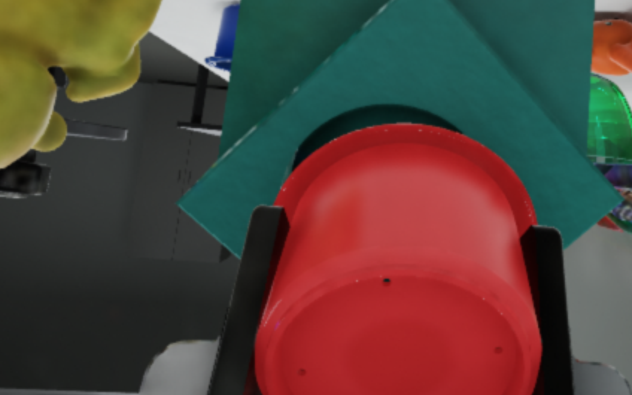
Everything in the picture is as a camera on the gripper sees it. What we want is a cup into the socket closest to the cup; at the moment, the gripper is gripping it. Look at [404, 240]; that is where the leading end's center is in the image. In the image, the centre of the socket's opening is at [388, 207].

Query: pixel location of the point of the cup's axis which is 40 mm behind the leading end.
[400, 361]

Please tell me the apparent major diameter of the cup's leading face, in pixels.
263 px

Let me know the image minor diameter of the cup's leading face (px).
218 px

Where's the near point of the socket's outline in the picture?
[391, 104]

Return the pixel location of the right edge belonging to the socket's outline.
[493, 209]

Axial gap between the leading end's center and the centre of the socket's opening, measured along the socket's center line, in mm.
44.6 mm

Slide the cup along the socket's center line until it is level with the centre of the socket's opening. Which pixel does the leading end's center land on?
[404, 179]

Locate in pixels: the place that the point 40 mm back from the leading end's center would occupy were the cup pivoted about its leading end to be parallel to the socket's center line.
[404, 336]

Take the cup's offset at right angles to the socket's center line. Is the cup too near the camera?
Yes

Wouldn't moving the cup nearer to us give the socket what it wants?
No

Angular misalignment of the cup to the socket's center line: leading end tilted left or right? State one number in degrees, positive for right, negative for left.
+0.9

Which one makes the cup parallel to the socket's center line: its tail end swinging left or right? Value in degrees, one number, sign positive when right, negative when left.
+0.9

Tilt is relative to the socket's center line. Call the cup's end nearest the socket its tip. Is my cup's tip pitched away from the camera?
No.

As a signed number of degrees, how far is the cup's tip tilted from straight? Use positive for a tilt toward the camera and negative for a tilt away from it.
+8.8°
